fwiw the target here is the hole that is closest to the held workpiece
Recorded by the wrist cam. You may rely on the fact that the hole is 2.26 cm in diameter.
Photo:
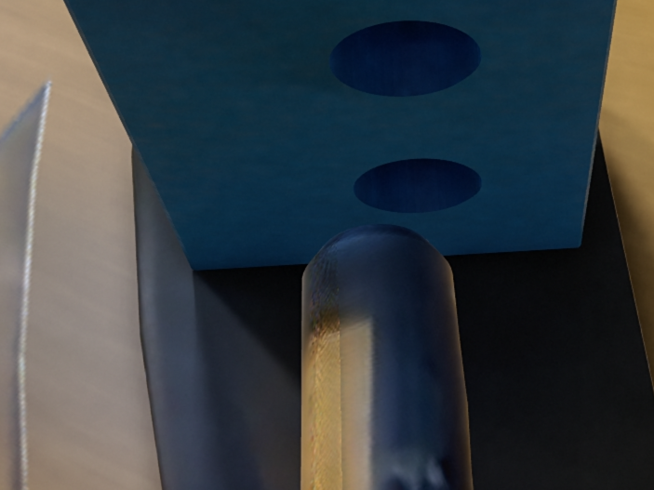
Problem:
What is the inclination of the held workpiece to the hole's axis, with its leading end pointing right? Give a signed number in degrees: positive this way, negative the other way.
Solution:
0
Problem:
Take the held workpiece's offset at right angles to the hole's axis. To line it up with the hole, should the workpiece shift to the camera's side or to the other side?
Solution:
the camera's side
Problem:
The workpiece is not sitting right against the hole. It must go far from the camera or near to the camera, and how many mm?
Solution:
Near to the camera, by 3 mm.
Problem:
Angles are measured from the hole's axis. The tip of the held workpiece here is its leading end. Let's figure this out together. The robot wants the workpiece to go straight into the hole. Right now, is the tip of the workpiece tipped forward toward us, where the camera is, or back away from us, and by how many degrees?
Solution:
Back away from us, 16 degrees.
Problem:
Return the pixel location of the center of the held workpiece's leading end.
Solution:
(376, 259)
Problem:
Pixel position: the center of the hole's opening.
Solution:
(405, 60)
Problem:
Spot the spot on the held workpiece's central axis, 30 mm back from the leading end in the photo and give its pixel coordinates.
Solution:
(384, 452)
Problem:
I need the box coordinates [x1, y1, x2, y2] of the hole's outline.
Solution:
[329, 20, 481, 96]
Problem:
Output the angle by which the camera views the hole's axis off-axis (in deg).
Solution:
60°
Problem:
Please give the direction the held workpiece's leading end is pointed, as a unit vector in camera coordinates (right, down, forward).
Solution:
[-0.04, -0.69, 0.73]
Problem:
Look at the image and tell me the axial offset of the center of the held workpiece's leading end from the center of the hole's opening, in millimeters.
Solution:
30 mm
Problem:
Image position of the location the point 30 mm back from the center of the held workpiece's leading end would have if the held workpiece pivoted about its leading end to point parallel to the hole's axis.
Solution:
(384, 477)
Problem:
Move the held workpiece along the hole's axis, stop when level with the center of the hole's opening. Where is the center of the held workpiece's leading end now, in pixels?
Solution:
(369, 72)
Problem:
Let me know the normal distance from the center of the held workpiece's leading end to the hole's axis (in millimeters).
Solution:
6 mm
